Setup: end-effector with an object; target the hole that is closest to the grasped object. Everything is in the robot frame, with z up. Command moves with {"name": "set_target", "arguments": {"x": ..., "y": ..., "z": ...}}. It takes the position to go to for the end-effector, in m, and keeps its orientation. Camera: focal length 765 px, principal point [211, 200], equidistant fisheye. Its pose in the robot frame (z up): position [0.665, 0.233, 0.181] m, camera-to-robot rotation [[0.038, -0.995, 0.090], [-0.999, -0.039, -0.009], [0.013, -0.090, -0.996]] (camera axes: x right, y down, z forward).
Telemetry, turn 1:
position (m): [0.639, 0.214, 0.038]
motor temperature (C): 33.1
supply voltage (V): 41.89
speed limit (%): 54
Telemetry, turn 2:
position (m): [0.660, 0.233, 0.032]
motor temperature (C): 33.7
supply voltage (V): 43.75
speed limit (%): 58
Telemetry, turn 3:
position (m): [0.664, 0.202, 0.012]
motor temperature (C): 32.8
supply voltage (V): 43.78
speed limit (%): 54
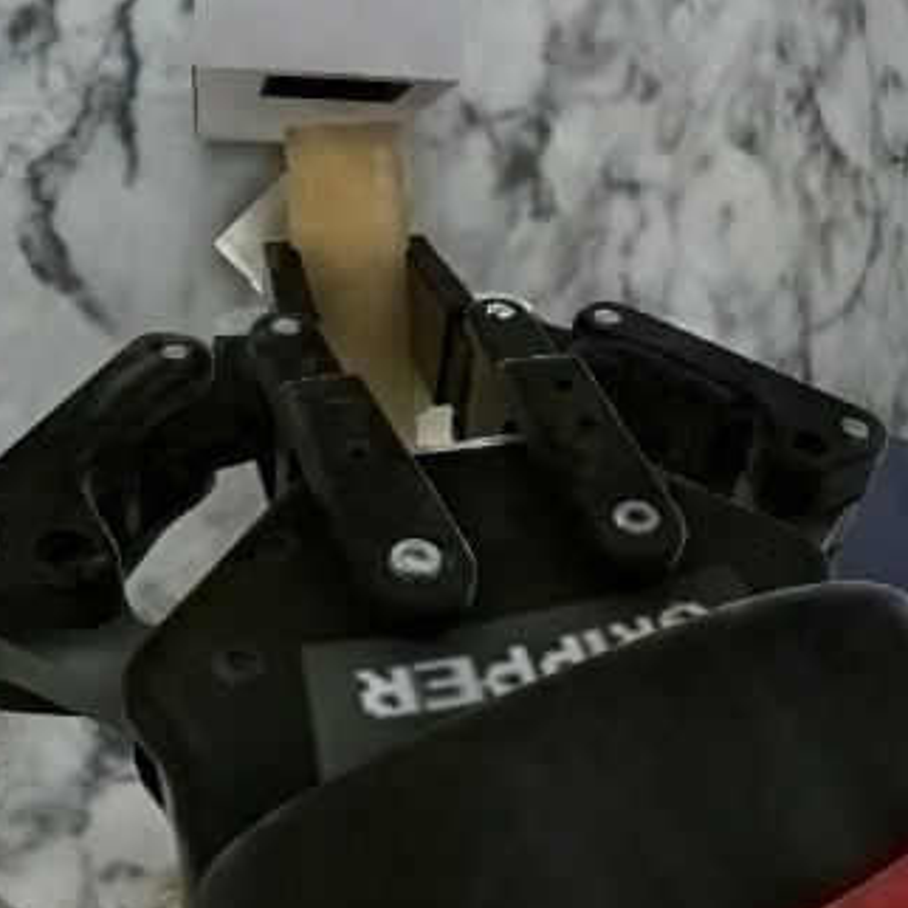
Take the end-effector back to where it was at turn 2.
{"name": "set_target", "arguments": {"x": 0.660, "y": 0.233, "z": 0.032}}
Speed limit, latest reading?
54%
